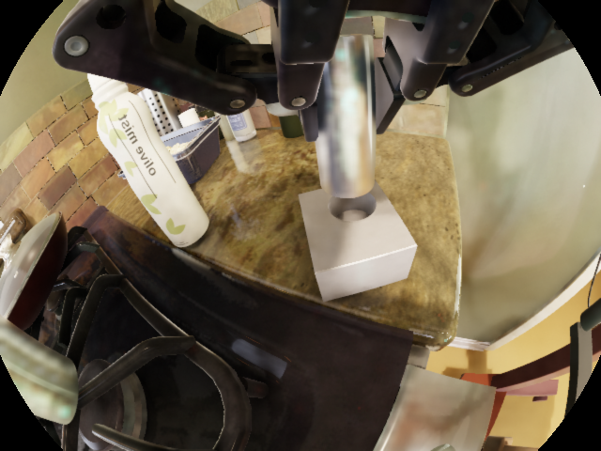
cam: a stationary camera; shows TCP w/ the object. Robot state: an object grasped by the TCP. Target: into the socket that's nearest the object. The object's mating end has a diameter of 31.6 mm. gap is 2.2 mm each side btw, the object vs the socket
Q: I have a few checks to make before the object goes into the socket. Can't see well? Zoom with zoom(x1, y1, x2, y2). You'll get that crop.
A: zoom(190, 0, 550, 360)
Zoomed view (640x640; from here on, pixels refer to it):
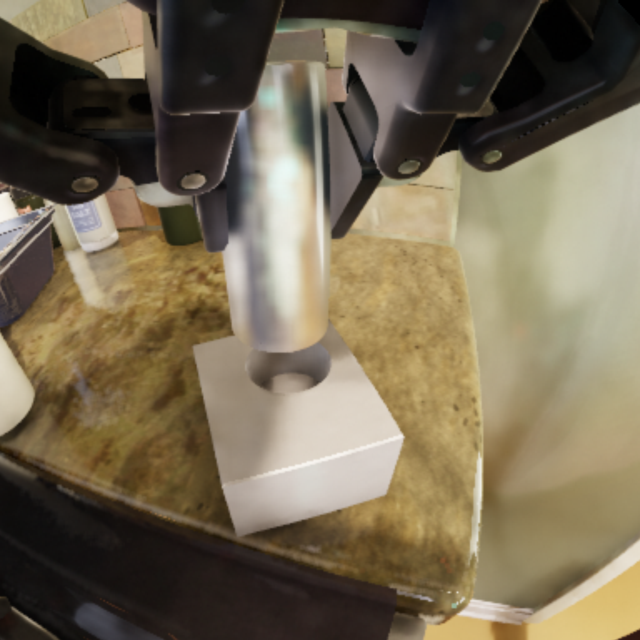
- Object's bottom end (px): x=279, y=323
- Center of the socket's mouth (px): x=288, y=362
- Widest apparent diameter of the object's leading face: 95 px
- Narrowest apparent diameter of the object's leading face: 55 px
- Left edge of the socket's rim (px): x=245, y=365
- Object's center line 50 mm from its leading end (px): x=269, y=171
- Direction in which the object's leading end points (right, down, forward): [0.16, 0.70, 0.70]
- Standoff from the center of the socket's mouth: 32 mm
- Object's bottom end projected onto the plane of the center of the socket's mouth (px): x=285, y=393
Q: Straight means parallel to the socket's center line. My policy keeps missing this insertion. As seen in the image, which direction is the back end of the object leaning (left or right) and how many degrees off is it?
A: Right, 3 degrees
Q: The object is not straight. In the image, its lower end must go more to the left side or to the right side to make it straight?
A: right
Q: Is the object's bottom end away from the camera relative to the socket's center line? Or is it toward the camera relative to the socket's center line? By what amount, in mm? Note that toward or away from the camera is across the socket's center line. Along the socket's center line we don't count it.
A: Toward, 18 mm
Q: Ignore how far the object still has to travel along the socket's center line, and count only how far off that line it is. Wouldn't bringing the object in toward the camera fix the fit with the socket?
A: No
